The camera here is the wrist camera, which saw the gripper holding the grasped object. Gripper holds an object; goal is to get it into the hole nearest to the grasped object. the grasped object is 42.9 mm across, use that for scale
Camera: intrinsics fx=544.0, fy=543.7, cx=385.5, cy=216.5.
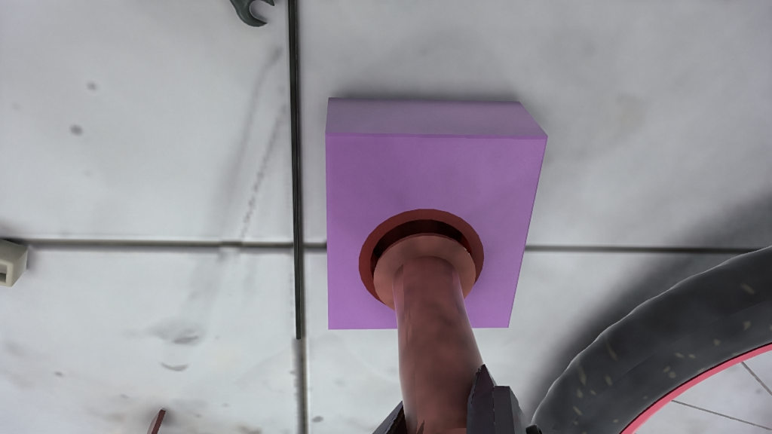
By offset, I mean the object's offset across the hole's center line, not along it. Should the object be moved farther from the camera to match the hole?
No
